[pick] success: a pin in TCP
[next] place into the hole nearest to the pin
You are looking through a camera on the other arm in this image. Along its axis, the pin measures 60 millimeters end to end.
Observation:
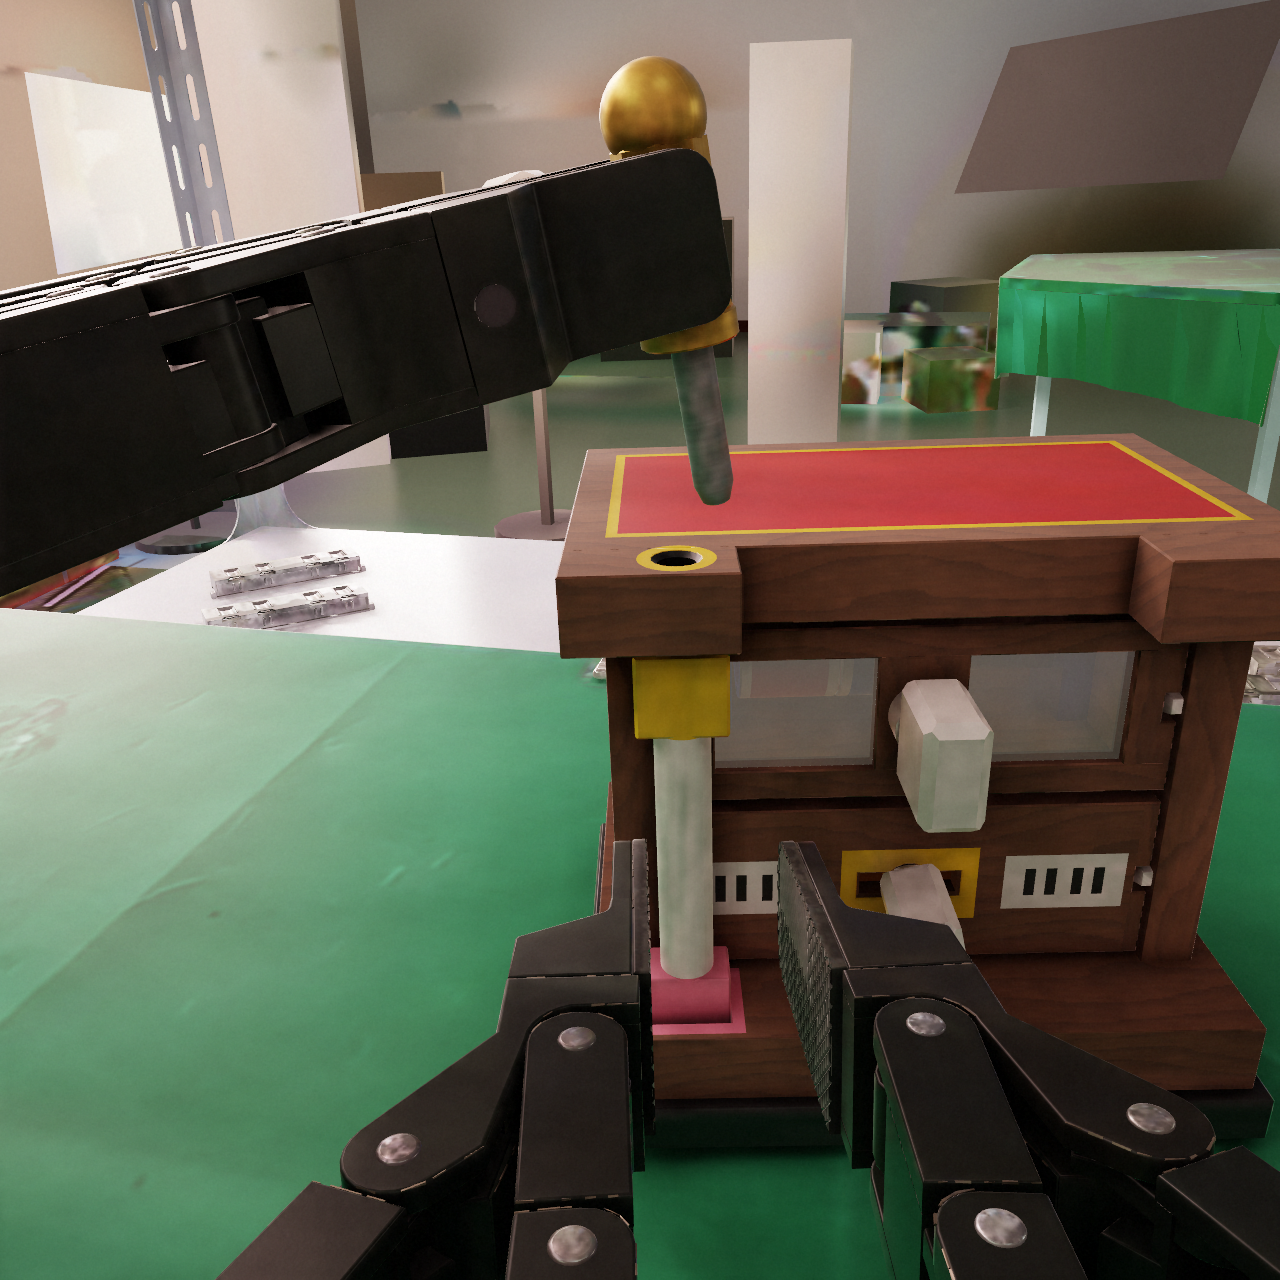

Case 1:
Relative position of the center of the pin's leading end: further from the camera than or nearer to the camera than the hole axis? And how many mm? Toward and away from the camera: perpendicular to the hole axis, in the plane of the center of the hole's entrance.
nearer, 8 mm
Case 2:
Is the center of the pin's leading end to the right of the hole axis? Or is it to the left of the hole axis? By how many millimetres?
right, 6 mm
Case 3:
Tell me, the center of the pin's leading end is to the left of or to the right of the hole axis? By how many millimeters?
right, 6 mm
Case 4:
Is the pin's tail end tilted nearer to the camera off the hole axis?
yes
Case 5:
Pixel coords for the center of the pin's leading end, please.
(716,501)
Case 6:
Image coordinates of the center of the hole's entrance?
(676,557)
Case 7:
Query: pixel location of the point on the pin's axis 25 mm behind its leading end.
(689,334)
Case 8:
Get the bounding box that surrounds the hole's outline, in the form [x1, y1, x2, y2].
[654, 550, 698, 565]
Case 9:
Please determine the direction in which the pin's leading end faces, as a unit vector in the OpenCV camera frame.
[0.18, 0.89, 0.43]
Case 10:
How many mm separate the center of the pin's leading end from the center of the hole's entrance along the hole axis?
12 mm
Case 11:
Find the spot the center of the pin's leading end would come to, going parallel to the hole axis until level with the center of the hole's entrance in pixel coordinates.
(717,574)
